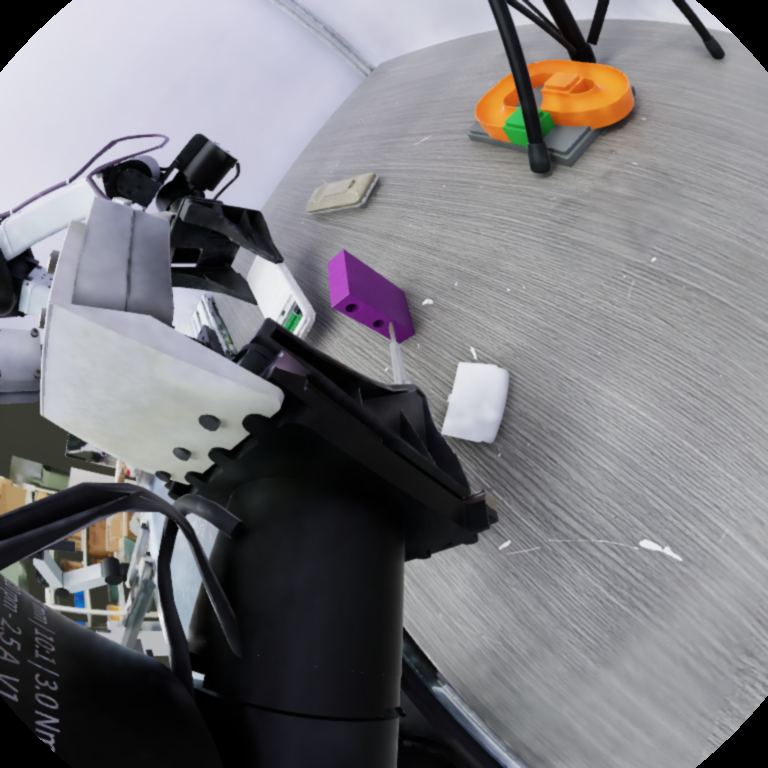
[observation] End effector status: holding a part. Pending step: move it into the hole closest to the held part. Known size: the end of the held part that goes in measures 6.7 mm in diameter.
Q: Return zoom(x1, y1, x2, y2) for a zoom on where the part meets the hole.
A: zoom(330, 270, 430, 370)
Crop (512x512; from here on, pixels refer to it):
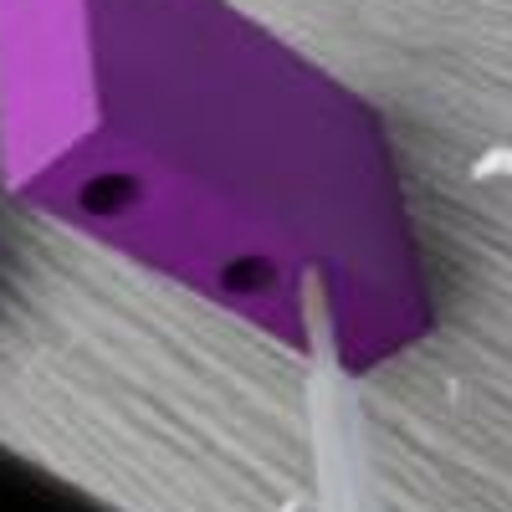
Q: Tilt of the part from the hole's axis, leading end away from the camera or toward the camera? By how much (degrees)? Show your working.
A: If it were straight, the part would be seen about 53° from end-on
It's seen about 40° from end-on
Its back end leans 53 - 40 = 13° toward the camera, so its leading end points away from the camera
=> Away, 13°
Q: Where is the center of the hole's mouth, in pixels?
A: [250, 275]
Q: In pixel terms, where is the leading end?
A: [307, 270]
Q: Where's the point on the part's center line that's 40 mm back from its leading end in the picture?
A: [347, 474]
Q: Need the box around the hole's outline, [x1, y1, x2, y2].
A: [220, 256, 280, 293]
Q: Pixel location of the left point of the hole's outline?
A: [220, 281]
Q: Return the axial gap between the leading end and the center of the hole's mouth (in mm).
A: 0.9 mm
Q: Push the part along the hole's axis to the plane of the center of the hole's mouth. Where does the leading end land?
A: [306, 265]
